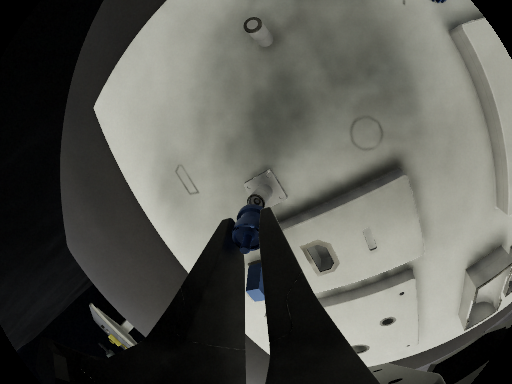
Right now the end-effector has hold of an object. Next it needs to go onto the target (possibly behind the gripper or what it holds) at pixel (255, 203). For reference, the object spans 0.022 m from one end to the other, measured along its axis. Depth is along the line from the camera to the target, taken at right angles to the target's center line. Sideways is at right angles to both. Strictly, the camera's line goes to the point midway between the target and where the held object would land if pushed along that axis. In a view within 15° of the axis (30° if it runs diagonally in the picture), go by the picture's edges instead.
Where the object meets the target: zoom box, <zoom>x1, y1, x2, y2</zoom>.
<zoom>190, 180, 290, 280</zoom>
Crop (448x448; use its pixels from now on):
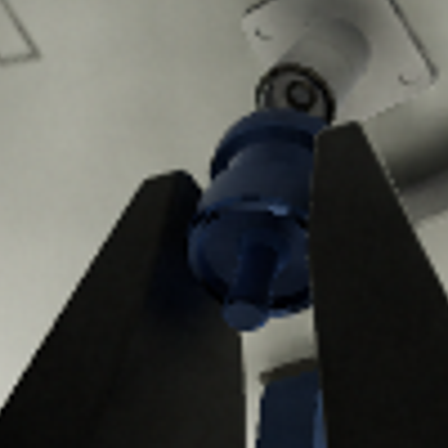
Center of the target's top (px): (293, 105)
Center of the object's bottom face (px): (286, 170)
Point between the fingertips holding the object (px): (263, 184)
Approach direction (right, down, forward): [0.31, -0.35, 0.88]
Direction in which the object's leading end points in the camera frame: [0.14, -0.41, 0.90]
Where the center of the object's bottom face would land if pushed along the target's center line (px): (294, 158)
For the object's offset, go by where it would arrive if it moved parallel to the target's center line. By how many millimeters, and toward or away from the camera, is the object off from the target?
5.1 mm away from the camera.
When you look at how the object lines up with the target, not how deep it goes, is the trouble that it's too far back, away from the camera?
Yes
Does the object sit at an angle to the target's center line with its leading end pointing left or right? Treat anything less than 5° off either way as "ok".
Left
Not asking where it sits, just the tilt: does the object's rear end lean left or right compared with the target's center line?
Right
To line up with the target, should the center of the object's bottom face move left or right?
Left
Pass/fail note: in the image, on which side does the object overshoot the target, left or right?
Right
